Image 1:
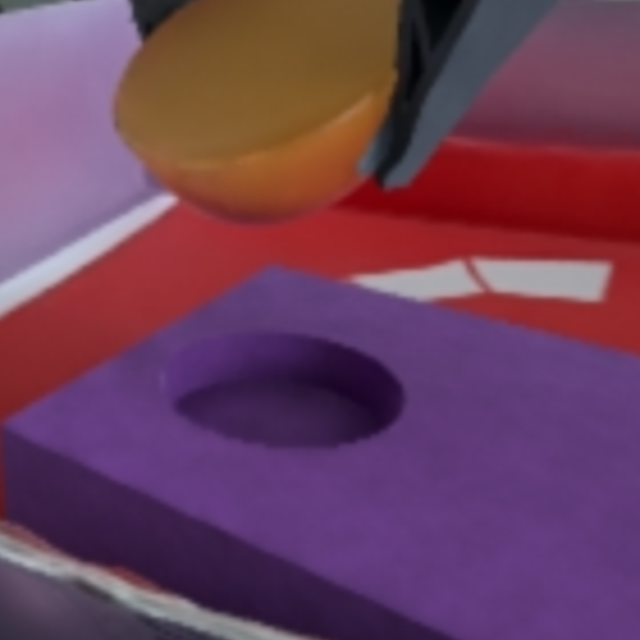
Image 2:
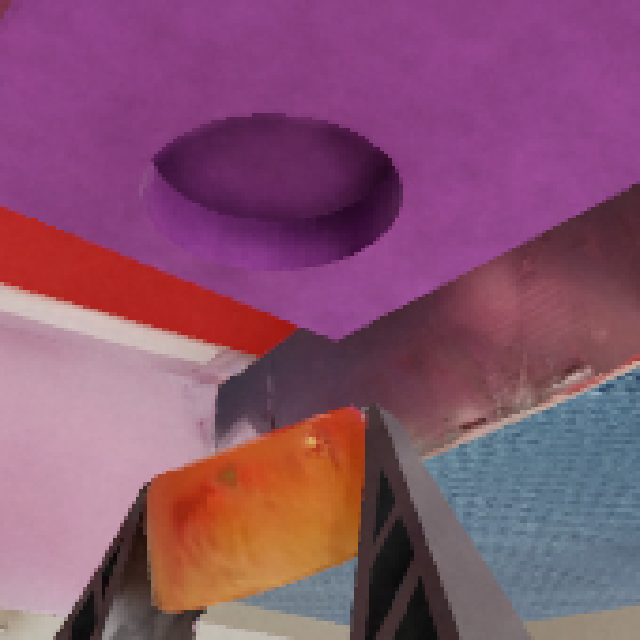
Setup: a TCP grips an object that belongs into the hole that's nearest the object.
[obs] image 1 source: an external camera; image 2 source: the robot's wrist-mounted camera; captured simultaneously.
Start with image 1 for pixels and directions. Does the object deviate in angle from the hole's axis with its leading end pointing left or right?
Right

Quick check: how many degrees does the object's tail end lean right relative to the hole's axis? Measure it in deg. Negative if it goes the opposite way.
-17

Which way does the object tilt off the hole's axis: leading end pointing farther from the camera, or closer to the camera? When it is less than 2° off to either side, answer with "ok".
Farther

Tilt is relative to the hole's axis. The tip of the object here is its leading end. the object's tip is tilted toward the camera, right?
no
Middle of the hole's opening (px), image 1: [279, 383]
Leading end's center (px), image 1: [283, 150]
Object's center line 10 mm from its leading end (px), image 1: [266, 94]
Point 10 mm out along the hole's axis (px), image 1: [285, 328]
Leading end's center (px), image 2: [250, 441]
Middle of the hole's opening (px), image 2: [270, 202]
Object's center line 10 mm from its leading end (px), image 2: [275, 510]
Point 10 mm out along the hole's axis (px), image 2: [268, 259]
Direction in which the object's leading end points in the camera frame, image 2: [-0.34, -0.94, 0.03]
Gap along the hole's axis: 37.4 mm
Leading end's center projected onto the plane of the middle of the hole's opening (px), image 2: [260, 213]
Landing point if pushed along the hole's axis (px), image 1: [259, 378]
